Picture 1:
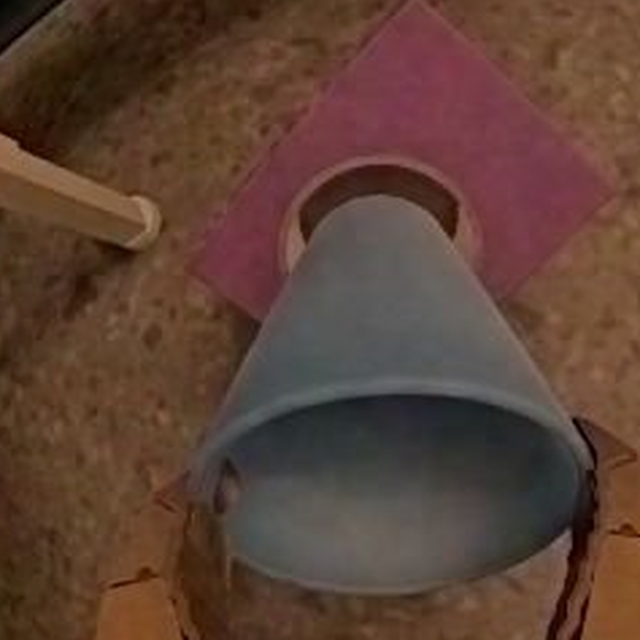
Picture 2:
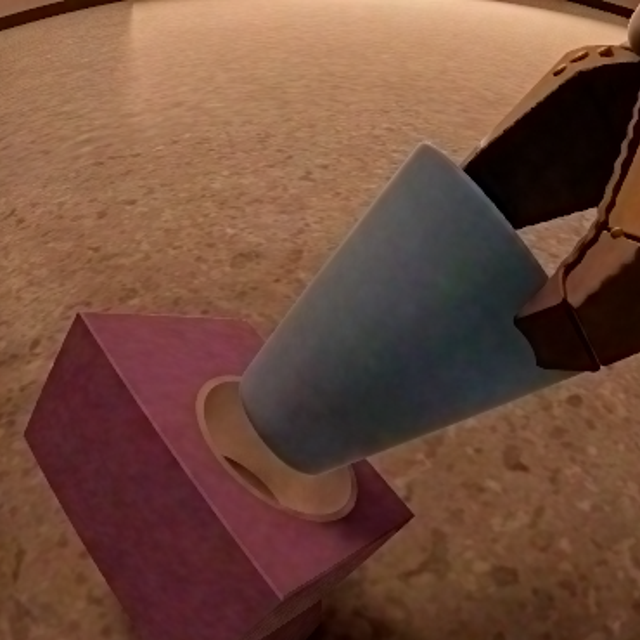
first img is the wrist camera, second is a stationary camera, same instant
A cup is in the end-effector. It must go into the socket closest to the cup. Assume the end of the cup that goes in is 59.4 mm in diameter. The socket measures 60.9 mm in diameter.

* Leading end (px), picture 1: (378, 250)
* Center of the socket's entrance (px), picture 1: (380, 255)
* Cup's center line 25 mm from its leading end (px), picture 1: (380, 303)
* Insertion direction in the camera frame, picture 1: [-0.05, -0.48, 0.88]
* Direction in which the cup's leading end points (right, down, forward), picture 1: [-0.05, -0.67, 0.74]
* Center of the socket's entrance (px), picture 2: (281, 443)
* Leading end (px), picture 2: (281, 424)
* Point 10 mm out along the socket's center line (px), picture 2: (297, 423)
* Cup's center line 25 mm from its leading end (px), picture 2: (338, 381)
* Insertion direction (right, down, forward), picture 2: [-0.58, 0.68, 0.44]
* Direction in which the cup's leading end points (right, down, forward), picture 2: [-0.75, 0.56, 0.35]
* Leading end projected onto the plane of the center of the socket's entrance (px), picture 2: (269, 438)
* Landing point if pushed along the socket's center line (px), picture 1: (377, 242)

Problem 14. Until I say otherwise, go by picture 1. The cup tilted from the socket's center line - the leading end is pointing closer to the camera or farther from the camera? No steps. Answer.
Closer

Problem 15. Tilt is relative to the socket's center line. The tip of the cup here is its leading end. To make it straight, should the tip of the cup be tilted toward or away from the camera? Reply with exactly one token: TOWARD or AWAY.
AWAY

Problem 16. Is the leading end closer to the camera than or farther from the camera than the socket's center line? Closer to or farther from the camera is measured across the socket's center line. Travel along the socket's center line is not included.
Closer

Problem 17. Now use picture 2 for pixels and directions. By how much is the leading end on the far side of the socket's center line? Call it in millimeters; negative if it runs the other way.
-2.5

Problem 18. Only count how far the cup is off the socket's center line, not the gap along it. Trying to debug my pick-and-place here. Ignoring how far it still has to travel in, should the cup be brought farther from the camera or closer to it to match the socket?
Farther
